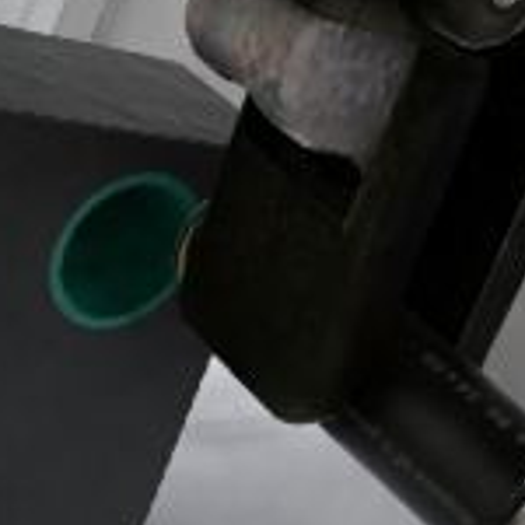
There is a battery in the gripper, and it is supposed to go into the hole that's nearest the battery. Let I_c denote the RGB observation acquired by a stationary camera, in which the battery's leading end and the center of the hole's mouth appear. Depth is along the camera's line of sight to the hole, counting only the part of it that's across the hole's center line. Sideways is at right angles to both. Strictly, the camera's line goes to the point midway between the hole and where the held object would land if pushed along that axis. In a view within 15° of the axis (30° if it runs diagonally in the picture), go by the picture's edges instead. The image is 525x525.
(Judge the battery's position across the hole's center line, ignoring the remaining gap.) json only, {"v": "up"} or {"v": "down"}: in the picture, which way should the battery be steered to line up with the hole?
{"v": "down"}
